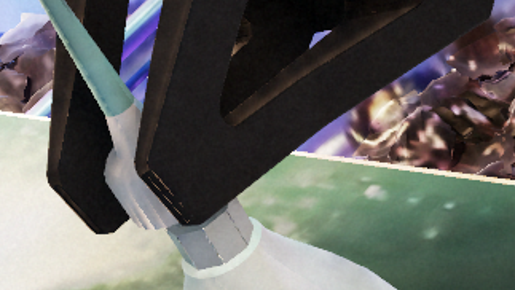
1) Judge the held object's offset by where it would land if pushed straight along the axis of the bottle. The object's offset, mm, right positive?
-2 mm
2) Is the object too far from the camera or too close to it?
Too far from the camera, by 1 mm.
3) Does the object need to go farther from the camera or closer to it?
Closer to the camera, by 1 mm.
